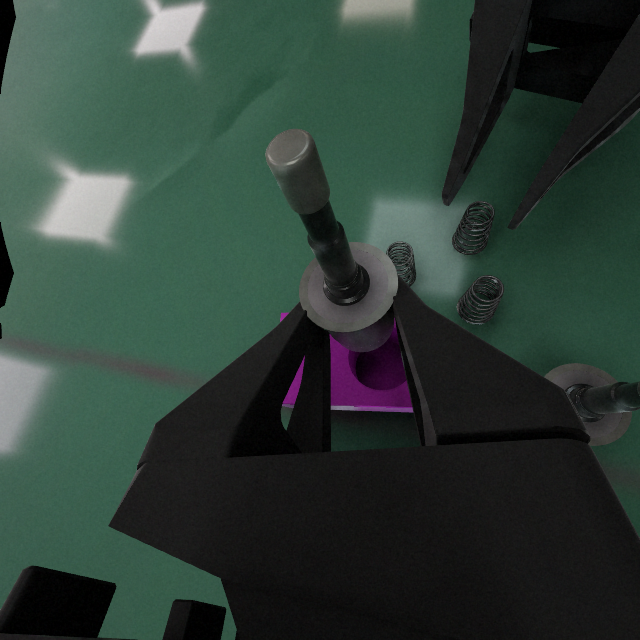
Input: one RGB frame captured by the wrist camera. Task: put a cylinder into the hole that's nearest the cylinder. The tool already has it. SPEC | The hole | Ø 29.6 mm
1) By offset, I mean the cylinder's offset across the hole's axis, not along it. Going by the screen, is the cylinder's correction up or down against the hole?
The correction is down on the screen.
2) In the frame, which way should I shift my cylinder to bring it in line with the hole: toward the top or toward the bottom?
bottom
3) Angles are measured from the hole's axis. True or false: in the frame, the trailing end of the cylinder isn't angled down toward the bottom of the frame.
True
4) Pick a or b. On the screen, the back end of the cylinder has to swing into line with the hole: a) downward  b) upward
a
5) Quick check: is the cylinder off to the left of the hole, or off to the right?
It's off to the left.
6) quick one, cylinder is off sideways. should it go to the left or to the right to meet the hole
to the right
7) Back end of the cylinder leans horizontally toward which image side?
Left
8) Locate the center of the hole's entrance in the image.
(381, 356)
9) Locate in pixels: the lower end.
(362, 322)
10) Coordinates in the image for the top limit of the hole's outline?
(379, 325)
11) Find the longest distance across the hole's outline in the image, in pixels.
67
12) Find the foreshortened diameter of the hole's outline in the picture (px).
65
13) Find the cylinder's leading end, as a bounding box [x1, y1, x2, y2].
[332, 294, 394, 352]
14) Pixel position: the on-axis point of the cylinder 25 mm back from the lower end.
(351, 295)
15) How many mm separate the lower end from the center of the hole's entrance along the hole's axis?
Can't tell exactly when looking along the axis: about 12 to 28 mm. A look from the side would settle it.
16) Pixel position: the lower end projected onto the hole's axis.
(377, 343)
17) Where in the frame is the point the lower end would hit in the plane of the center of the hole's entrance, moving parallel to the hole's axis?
(367, 338)
